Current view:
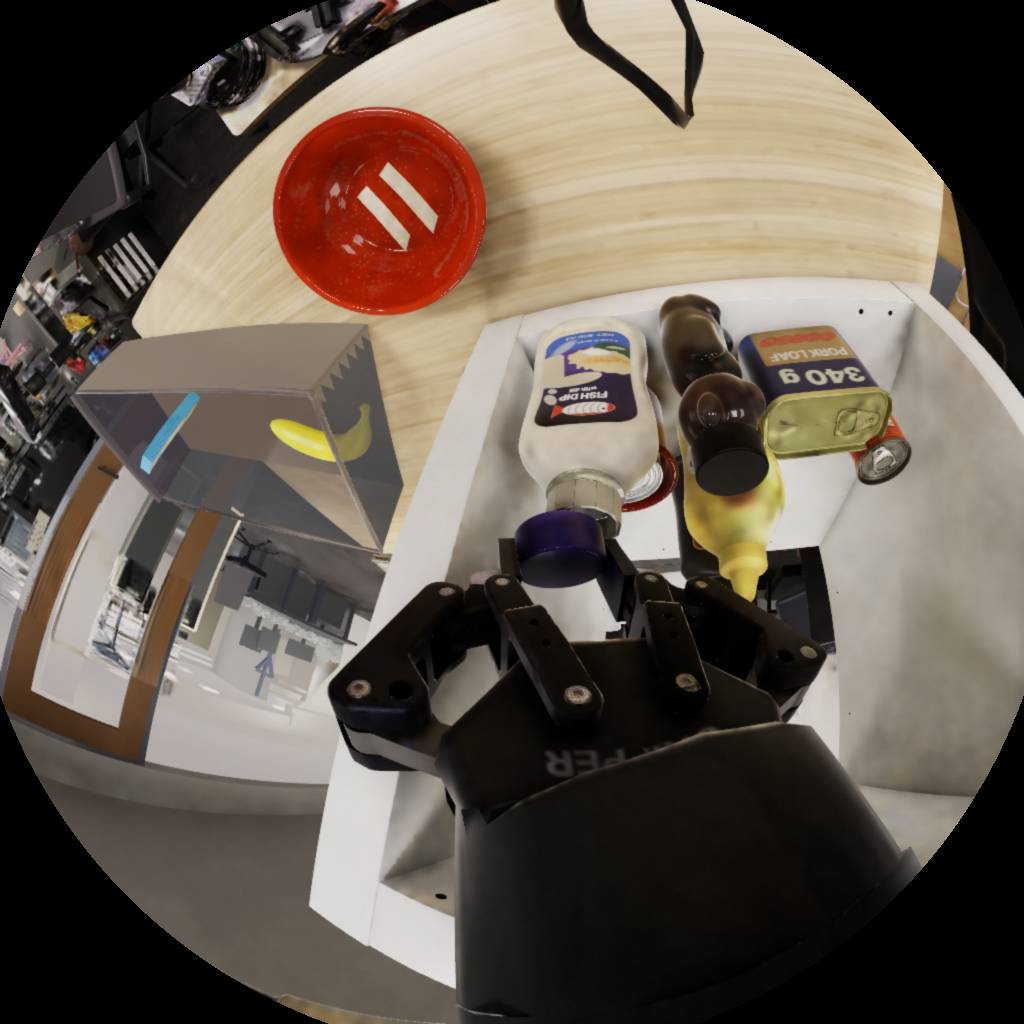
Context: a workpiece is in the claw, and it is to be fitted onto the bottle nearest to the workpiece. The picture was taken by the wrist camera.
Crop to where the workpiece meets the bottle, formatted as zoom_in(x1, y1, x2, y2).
zoom_in(410, 420, 660, 670)
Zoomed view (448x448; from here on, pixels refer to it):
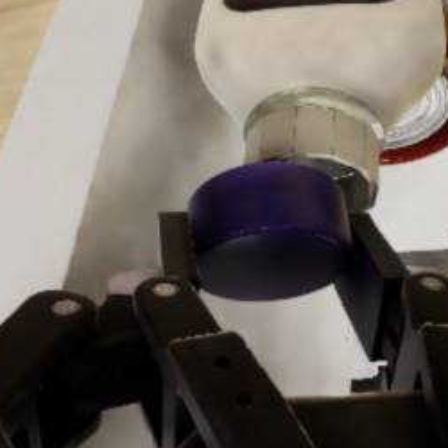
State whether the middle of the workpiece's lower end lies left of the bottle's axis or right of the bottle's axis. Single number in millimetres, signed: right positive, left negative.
-11.2
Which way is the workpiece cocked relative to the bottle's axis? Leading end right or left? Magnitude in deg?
11 deg left
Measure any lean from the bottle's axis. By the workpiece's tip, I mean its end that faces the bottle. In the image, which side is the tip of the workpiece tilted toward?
Left
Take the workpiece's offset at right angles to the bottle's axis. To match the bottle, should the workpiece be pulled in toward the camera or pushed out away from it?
Pushed out
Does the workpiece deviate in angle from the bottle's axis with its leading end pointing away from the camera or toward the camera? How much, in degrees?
1 deg away
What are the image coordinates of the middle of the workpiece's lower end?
[264, 207]
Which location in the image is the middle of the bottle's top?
[309, 192]
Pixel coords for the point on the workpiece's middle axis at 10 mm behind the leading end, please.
[267, 242]
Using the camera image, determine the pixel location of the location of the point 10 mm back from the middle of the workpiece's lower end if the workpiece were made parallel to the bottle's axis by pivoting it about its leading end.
[260, 242]
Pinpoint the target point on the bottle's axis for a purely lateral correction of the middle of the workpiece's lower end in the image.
[307, 216]
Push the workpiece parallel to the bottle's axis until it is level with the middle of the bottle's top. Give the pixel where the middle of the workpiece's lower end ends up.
[267, 182]
